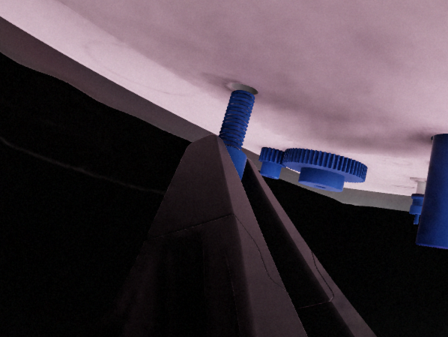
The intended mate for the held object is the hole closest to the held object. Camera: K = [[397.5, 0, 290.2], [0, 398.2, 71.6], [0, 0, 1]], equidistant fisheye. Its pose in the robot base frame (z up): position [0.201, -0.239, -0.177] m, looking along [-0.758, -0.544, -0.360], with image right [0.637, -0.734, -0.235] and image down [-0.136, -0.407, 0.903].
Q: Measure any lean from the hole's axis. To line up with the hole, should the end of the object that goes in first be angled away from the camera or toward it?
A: toward
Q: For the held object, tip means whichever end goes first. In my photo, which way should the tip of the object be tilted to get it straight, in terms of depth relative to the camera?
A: Toward the camera
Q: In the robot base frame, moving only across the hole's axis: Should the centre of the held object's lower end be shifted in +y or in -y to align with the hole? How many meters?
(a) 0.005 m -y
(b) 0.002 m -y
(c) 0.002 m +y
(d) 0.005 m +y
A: c
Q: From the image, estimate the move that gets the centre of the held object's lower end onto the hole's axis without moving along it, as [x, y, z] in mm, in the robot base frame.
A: [2.1, 1.5, 0.0]
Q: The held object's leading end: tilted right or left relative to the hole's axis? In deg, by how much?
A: left, 0.1 deg
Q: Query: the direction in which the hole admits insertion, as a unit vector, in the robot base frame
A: [0.00, 0.00, -1.00]
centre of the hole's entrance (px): (244, 89)
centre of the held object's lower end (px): (243, 96)
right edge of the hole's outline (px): (257, 93)
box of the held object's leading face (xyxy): [231, 89, 255, 102]
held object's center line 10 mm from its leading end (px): (235, 122)
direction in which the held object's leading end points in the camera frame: [0.19, -0.83, 0.53]
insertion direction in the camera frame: [0.24, -0.90, 0.36]
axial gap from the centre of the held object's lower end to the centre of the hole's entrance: 0.002 m
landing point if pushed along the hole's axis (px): (244, 91)
